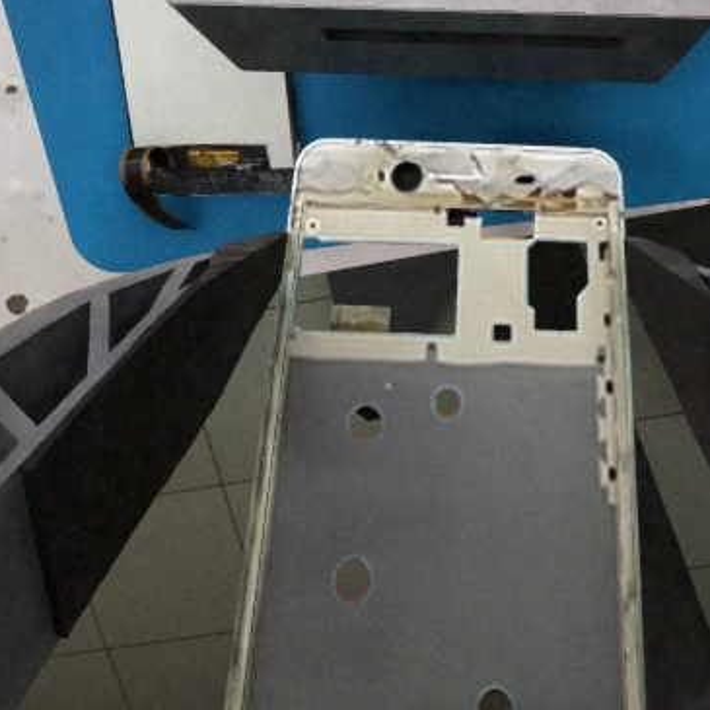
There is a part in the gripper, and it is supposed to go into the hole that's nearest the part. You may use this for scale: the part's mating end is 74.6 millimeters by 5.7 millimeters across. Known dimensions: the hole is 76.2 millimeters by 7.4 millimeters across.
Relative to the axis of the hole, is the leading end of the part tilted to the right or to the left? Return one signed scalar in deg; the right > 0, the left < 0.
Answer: 0

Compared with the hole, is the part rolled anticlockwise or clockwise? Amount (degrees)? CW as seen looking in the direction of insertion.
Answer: Clockwise, 2°

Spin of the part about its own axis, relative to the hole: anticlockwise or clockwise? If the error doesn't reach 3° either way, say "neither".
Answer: neither
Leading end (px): (460, 144)
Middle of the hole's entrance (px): (473, 38)
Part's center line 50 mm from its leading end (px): (450, 382)
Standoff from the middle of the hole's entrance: 27.3 mm
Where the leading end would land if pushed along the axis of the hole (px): (464, 39)
